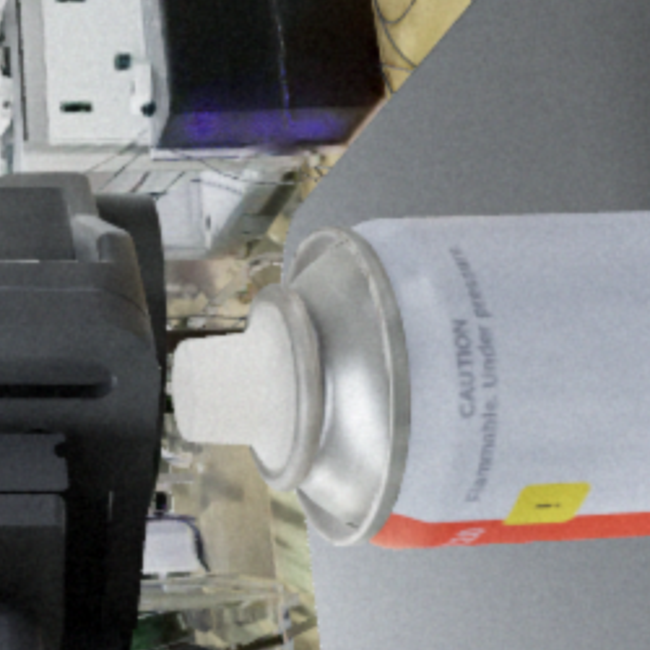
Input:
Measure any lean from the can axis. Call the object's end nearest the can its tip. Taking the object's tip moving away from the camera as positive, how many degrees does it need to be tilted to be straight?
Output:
3°
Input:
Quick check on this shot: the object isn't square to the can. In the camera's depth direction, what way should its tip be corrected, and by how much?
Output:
Away from the camera, 3°
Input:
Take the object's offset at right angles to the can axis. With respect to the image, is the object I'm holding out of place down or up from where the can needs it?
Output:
up
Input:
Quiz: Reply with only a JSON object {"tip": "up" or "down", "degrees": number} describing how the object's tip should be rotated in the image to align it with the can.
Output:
{"tip": "up", "degrees": 3}
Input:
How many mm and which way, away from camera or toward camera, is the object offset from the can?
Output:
8 mm away from the camera.
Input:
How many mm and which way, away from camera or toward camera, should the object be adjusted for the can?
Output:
8 mm toward the camera.
